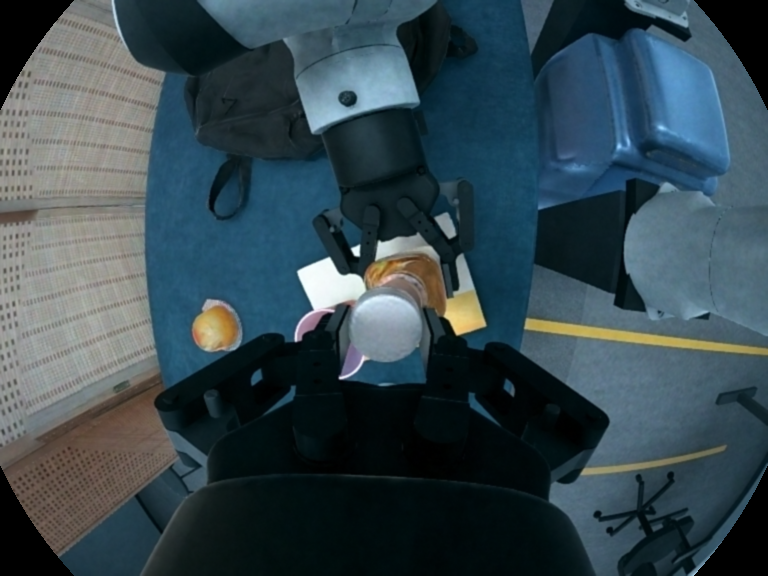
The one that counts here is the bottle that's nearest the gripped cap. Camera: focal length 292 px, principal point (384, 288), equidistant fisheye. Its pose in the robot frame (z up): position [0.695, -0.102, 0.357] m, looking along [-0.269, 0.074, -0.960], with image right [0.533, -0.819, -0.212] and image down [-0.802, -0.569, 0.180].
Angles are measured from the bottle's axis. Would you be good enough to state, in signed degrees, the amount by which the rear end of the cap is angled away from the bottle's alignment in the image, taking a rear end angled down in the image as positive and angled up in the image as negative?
+5.8°

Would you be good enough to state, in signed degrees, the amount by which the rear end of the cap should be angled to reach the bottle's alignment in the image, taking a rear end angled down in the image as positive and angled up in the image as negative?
-5.8°

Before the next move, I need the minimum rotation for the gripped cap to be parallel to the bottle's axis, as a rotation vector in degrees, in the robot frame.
[-12, -1, 0]

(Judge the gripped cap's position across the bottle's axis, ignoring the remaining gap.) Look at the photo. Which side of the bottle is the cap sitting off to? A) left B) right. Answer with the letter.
A

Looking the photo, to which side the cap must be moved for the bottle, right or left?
Right

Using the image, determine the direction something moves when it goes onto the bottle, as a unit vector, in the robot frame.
[0.00, 0.00, -1.00]

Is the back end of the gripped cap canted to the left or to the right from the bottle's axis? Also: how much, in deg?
10.8° right

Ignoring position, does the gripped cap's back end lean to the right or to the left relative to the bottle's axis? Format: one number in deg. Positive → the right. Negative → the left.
10.8

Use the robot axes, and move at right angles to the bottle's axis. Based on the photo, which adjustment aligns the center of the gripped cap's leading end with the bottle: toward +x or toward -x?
+x

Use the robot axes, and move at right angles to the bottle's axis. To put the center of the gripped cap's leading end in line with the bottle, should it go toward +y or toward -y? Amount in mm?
0.8 mm -y

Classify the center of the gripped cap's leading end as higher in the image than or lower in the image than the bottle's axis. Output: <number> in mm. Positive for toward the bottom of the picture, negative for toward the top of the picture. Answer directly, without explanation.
1.5

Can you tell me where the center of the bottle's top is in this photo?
(396, 306)

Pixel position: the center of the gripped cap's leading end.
(385, 318)

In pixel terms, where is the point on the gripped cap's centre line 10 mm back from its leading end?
(385, 325)

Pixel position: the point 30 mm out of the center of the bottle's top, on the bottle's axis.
(386, 319)

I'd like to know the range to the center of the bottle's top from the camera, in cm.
18.6 cm

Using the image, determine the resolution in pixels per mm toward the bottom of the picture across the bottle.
1.5

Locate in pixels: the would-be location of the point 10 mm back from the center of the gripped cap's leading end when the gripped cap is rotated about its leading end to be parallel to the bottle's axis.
(382, 323)

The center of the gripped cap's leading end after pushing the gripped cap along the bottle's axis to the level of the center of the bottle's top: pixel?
(393, 308)
